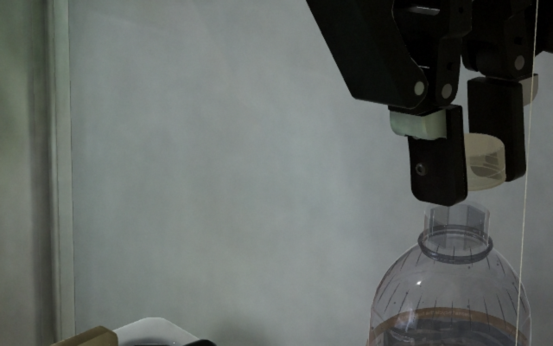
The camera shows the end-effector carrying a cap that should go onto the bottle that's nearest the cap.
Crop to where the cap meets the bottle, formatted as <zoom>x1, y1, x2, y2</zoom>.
<zoom>410, 130, 540, 260</zoom>
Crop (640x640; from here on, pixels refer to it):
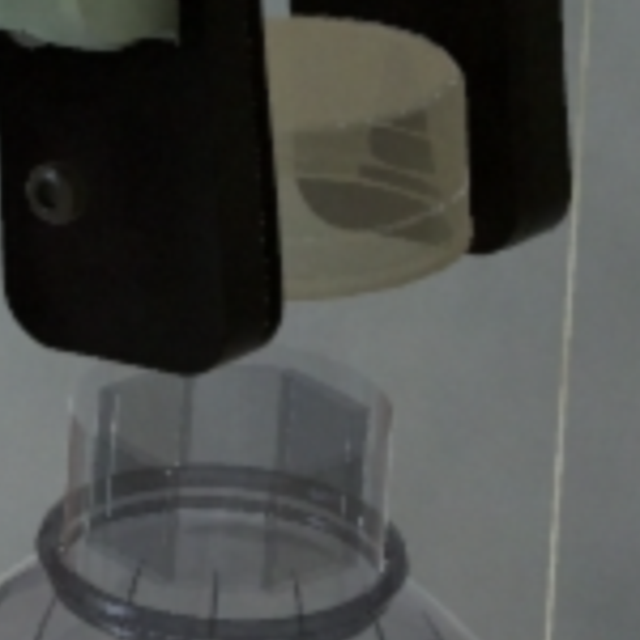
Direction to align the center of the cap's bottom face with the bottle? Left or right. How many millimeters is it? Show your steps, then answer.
Bottom at (287, 235), bottle at (230, 421)
Gap along the axis ≈ 17.1 mm
Pushed straight on, it lands at (273, 437)
Its miss has a component of 44.0 px right
Scale that way ≈ 13.2 px/mm
Offset = 44.0 / 13.2 = 3.3 mm
=> Left, 3.3 mm
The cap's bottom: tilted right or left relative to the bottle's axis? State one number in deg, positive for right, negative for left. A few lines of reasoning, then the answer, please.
Bottom at (287, 235)
10 mm back along its center line: (286, 111)
If it were straight, that would be at (295, 115)
The difference has a component of 9.1 px left
At about 13.42 px/mm, that's 9.1 / 13.42 = 0.7 mm
Its tail end leans asin(0.7 / 10) = 4° that way, so its bottom points right
=> 4
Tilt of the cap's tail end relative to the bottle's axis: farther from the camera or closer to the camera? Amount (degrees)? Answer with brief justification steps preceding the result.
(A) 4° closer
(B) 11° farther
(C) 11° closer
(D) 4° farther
Bottom at (287, 235)
10 mm back along its center line: (286, 111)
If it were straight, that would be at (295, 115)
The difference has a component of 3.8 px farther from the camera
At about 5.44 px/mm, that's 3.8 / 5.44 = 0.7 mm
Its tail end leans asin(0.7 / 10) = 4° that way, so its bottom points closer to the camera
=> D
